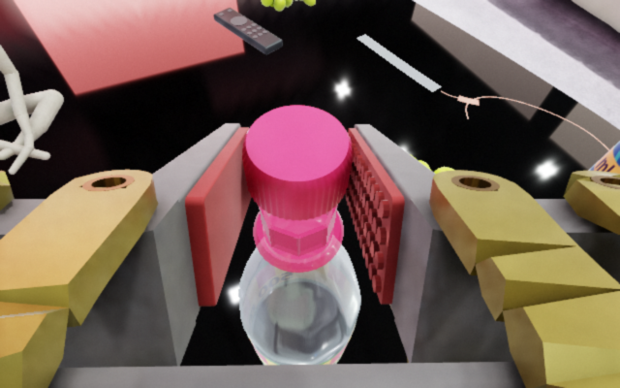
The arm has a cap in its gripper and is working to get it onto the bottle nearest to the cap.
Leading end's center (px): [297, 177]
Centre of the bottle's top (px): [298, 203]
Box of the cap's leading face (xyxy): [246, 139, 347, 220]
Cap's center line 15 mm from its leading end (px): [297, 142]
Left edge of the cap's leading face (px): [246, 177]
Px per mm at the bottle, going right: 3.2
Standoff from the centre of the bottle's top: 9 mm
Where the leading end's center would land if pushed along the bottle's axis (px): [297, 193]
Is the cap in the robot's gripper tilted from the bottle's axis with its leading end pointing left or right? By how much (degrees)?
0 deg
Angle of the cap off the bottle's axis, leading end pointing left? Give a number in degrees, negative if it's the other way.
0
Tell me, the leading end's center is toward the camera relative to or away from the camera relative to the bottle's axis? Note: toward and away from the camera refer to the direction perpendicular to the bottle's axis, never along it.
Away
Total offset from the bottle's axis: 4 mm
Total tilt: 1 deg
